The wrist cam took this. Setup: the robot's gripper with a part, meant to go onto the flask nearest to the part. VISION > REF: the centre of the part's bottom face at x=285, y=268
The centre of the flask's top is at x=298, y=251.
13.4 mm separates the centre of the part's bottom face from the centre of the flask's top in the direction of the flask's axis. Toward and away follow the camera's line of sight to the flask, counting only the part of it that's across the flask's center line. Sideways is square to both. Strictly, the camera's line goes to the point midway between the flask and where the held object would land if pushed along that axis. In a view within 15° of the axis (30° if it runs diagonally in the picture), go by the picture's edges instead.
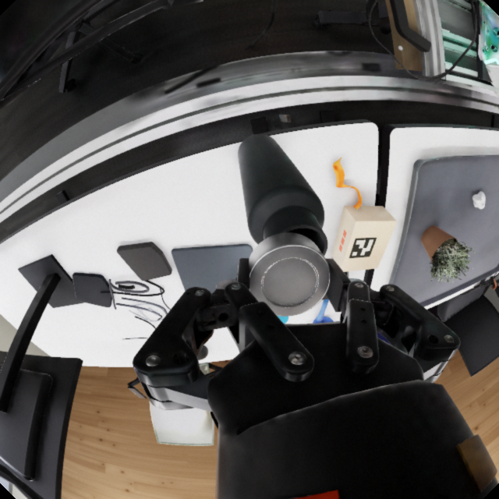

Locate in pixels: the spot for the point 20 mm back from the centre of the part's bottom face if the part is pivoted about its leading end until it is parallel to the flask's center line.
x=291, y=288
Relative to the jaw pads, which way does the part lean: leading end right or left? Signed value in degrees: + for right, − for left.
+0.1
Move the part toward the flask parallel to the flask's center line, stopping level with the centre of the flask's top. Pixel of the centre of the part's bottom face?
x=282, y=256
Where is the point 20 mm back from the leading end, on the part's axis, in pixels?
x=290, y=282
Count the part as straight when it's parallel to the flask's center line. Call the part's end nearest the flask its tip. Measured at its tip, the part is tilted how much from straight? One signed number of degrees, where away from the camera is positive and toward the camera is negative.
+16.3°
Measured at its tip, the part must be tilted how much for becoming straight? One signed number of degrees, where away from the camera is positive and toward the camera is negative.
-16.3°
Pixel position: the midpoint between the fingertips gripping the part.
x=285, y=267
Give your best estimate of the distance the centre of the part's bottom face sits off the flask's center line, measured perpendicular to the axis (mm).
13.3 mm
